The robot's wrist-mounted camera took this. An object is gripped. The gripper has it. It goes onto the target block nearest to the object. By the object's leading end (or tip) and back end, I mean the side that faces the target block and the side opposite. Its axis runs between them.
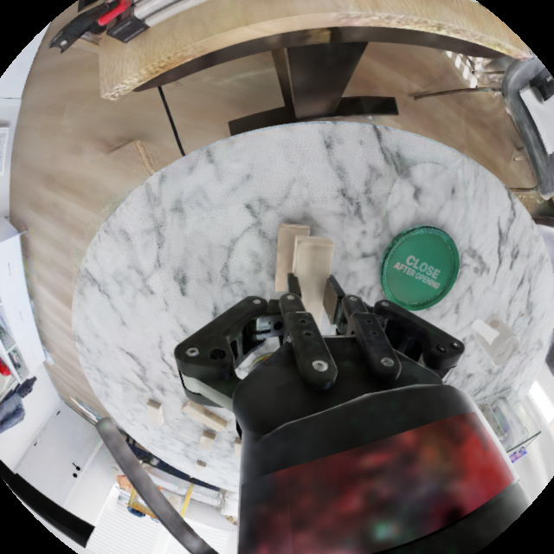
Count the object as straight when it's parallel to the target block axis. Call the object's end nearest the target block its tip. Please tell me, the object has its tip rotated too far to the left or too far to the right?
Too far to the left.
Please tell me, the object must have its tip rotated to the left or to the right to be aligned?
To the right.
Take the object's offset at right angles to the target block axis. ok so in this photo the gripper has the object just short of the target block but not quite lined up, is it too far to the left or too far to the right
too far to the right
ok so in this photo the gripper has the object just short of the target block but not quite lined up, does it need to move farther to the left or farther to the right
farther to the left
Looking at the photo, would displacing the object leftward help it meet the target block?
Yes
